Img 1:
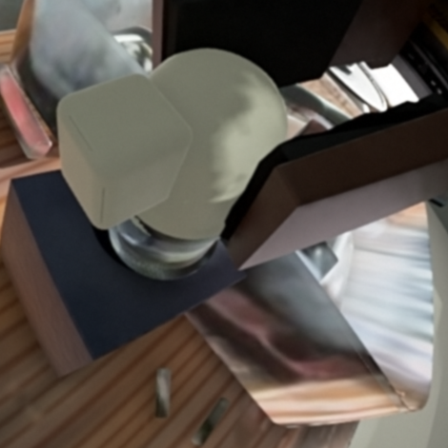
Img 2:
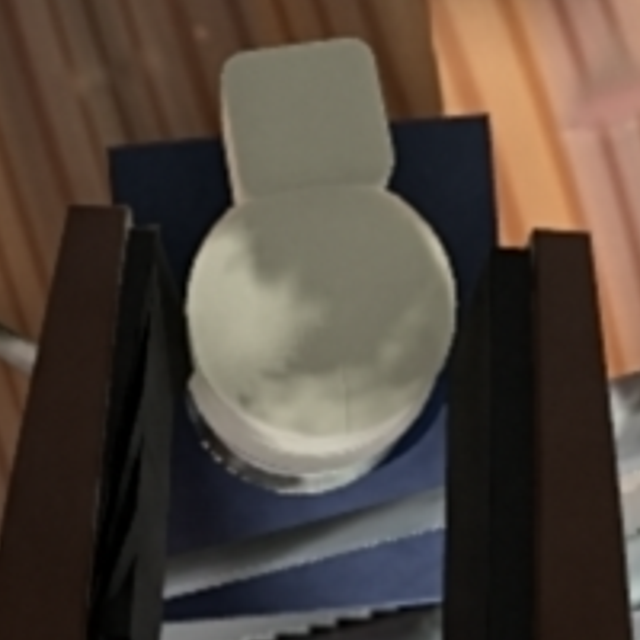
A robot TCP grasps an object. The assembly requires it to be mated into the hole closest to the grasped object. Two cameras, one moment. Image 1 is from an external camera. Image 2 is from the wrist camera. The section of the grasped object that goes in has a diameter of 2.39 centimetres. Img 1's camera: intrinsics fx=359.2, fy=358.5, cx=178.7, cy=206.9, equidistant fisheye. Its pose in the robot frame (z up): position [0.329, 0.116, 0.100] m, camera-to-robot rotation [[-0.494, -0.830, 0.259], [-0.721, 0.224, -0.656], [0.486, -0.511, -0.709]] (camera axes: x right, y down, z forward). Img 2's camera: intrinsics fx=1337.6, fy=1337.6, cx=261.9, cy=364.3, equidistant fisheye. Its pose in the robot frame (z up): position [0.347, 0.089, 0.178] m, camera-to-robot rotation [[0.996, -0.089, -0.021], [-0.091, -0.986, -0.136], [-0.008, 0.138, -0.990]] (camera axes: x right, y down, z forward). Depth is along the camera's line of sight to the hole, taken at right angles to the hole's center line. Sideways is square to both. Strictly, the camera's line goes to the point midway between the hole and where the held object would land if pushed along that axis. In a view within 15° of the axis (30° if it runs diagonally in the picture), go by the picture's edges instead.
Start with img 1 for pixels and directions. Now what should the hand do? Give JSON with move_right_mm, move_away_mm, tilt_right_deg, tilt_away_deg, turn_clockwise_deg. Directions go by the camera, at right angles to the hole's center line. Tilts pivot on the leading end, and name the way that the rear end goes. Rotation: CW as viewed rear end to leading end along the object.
{"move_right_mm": -4.1, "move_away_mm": 0.9, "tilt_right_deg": 10, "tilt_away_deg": 15, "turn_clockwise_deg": 0}
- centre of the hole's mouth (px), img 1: (143, 222)
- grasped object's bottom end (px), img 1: (163, 227)
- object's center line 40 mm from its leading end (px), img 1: (223, 94)
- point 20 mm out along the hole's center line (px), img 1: (187, 172)
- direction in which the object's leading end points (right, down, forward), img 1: [-0.22, 0.47, 0.86]
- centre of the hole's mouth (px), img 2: (336, 361)
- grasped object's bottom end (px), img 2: (299, 377)
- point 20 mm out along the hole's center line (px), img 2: (346, 390)
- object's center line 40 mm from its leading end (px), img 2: (325, 294)
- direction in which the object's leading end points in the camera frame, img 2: [-0.02, 0.17, 0.99]
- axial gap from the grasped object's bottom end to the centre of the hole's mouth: 4.9 mm
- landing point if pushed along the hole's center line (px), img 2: (298, 371)
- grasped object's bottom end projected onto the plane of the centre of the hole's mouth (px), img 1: (154, 237)
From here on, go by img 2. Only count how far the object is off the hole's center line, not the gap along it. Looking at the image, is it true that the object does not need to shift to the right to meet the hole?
No
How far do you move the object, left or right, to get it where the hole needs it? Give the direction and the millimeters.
4.0 mm right
